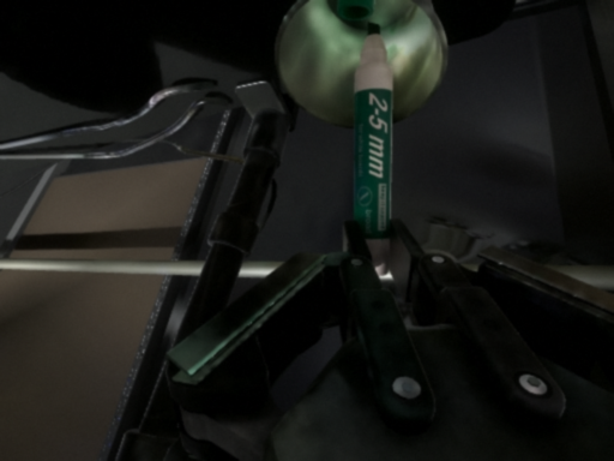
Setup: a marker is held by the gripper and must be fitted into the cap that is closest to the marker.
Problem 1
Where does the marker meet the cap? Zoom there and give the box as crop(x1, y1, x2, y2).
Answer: crop(330, 0, 460, 130)
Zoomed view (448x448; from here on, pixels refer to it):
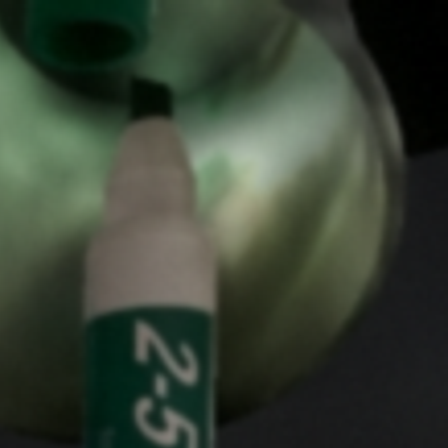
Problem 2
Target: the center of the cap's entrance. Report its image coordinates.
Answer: (87, 43)
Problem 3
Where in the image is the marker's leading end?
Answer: (146, 76)
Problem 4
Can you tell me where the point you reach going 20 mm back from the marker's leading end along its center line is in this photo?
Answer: (145, 239)
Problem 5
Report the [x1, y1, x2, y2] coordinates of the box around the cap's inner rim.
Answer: [40, 20, 135, 64]
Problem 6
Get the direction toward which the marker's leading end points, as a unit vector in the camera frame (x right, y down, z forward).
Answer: [-0.01, -0.99, -0.10]
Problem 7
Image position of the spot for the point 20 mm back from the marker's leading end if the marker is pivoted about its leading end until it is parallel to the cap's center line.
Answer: (136, 240)
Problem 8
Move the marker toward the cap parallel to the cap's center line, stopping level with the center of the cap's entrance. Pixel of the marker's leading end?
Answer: (149, 30)
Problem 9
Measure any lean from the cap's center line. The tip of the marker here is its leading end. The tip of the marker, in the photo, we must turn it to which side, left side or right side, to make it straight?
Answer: right
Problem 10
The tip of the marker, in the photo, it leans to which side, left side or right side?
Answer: left
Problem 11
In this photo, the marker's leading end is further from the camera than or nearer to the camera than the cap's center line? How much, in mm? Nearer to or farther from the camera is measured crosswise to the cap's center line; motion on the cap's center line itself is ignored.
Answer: 3 mm nearer
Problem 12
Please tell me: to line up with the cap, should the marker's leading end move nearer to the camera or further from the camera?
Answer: further
